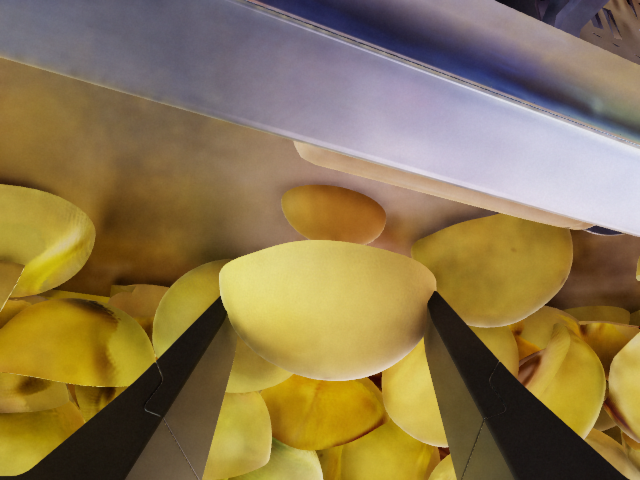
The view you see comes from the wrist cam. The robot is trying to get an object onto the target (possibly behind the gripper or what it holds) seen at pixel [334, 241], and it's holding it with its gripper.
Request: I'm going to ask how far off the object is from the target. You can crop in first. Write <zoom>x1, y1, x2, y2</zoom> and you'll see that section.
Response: <zoom>220, 110, 590, 480</zoom>
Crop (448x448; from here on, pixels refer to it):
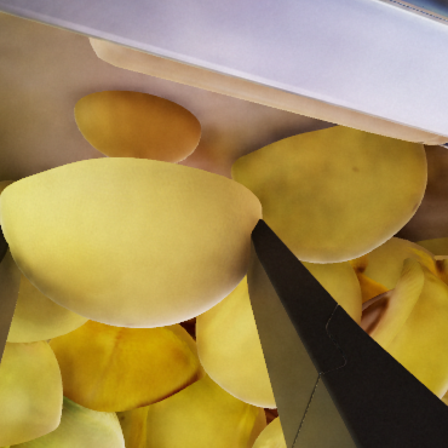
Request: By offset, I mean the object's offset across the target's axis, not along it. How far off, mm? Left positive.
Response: 1.7 mm
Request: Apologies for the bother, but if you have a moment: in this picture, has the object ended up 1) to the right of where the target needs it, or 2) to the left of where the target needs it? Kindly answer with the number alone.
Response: 2
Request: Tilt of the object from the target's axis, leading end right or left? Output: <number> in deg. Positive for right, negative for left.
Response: -1
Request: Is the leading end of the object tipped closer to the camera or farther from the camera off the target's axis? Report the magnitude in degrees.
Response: Closer, 2°
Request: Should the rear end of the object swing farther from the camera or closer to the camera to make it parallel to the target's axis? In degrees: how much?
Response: Closer, 2°
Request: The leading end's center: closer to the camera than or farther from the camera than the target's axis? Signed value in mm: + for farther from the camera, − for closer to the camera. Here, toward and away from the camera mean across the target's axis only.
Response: -8.1
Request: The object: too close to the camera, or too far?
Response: Too close
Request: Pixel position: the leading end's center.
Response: [133, 211]
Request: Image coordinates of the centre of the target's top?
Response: [138, 159]
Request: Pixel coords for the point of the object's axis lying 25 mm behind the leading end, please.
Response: [135, 307]
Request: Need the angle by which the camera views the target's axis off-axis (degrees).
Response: 61°
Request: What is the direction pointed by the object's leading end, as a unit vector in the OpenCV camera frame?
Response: [-0.01, -0.89, 0.45]
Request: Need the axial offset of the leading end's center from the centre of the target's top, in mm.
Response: 20.2 mm
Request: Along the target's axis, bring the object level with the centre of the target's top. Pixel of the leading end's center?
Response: [132, 145]
